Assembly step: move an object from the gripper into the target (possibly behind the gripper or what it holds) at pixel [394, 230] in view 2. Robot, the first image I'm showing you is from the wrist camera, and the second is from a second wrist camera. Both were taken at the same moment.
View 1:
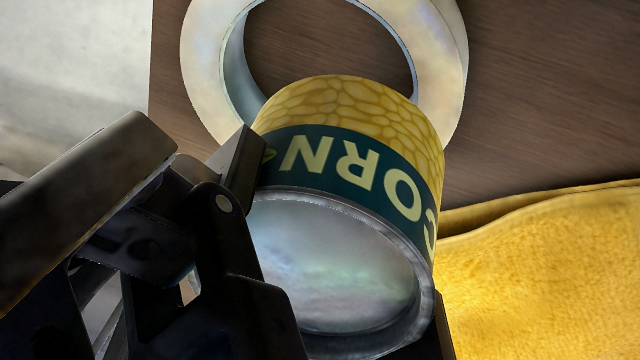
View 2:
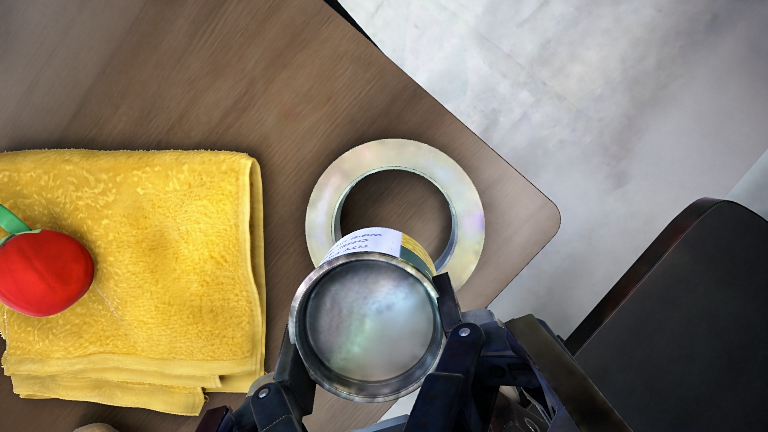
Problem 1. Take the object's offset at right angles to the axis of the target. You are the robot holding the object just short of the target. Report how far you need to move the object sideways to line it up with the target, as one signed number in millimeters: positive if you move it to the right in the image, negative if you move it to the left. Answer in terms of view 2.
+7.1 mm

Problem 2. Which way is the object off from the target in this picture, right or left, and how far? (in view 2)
Left, 7.1 mm

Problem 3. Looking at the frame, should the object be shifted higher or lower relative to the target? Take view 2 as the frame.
Higher

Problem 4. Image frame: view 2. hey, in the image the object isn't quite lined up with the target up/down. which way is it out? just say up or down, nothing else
down
